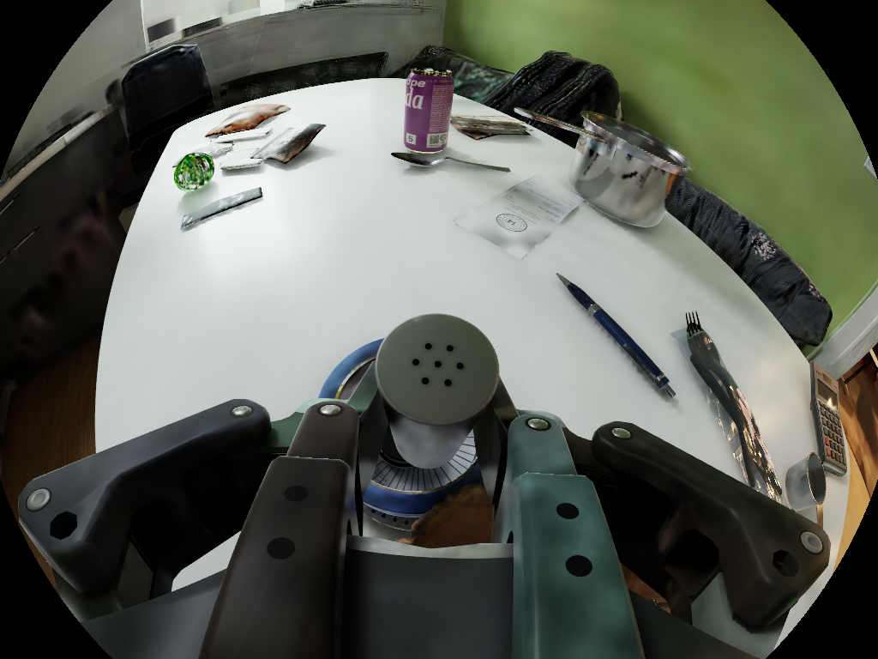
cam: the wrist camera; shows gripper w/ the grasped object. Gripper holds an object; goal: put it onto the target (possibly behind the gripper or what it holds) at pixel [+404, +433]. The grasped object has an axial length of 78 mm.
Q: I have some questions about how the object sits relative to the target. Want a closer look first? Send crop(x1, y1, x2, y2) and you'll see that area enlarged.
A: crop(280, 320, 510, 550)
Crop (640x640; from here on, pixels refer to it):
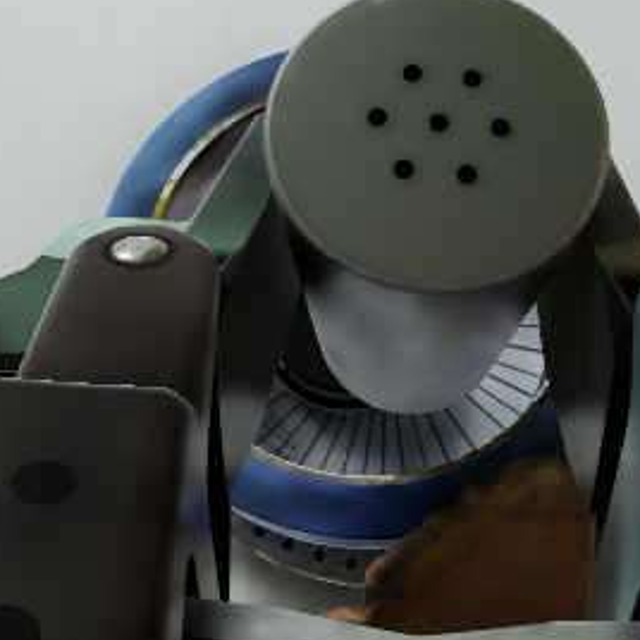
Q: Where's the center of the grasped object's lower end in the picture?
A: (410, 323)
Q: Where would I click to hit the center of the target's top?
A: (345, 314)
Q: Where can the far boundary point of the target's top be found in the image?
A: (352, 241)
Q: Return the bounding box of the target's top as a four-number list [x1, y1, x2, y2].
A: [266, 242, 424, 390]
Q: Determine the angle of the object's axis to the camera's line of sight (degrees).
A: 13°
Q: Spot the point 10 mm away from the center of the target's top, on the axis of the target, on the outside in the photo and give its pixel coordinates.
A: (345, 297)
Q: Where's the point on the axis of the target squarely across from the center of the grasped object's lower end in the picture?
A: (345, 292)
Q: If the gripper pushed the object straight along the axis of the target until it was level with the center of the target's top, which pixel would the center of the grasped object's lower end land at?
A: (406, 343)
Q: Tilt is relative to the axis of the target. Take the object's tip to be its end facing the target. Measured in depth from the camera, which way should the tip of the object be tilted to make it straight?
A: Toward the camera
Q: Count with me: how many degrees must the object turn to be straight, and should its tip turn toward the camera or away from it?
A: 5 degrees, toward the camera.
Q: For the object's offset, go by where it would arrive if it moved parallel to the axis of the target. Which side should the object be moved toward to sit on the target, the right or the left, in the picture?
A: left
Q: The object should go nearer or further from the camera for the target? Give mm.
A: Further, 4.7 mm.
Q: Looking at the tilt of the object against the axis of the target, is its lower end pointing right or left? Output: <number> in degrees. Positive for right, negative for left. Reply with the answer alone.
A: 1
